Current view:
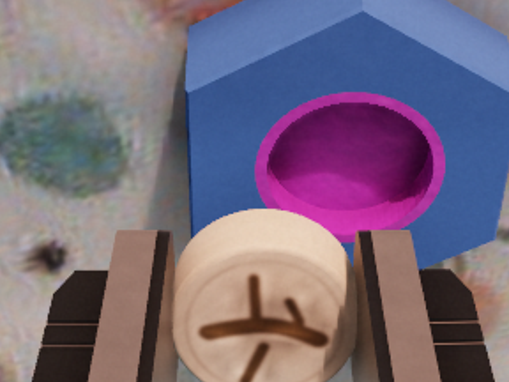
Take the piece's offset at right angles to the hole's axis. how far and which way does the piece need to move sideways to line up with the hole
13.4 mm right
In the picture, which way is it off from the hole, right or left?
left
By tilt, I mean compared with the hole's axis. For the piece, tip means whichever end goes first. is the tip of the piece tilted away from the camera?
yes
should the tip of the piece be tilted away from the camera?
no
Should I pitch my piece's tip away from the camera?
No.
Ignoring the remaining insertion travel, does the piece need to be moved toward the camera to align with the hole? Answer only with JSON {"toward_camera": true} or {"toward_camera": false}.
{"toward_camera": false}
